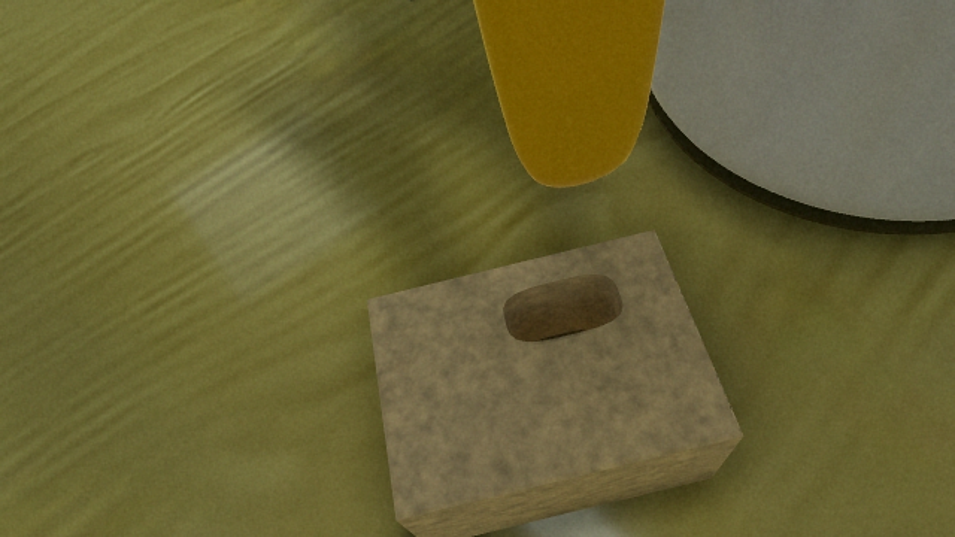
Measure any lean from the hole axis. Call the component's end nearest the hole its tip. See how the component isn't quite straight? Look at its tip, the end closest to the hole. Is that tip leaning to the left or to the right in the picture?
Right
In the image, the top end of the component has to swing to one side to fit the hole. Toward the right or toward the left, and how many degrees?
Toward the right, 2°
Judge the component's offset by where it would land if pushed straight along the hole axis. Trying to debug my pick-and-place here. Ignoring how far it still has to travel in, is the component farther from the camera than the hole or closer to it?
Farther
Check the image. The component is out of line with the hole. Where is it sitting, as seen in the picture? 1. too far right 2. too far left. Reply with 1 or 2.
1
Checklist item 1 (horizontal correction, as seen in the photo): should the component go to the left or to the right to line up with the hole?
Left
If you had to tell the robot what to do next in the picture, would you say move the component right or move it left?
I'd say move it left.
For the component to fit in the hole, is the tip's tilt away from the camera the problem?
No
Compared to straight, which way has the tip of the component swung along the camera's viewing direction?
Toward the camera
